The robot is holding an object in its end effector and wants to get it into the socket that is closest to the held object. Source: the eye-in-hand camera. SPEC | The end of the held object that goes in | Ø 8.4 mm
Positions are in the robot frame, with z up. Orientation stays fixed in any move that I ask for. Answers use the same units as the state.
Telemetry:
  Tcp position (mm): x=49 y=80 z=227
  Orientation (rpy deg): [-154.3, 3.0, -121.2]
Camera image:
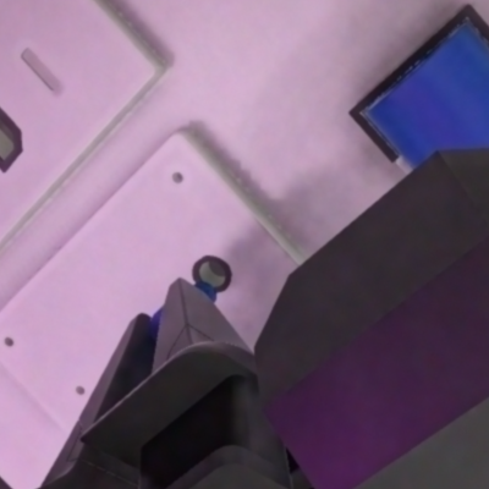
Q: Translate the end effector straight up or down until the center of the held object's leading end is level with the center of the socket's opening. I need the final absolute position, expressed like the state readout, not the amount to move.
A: x=49 y=80 z=218
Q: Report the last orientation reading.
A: [-154.3, 3.0, -121.2]
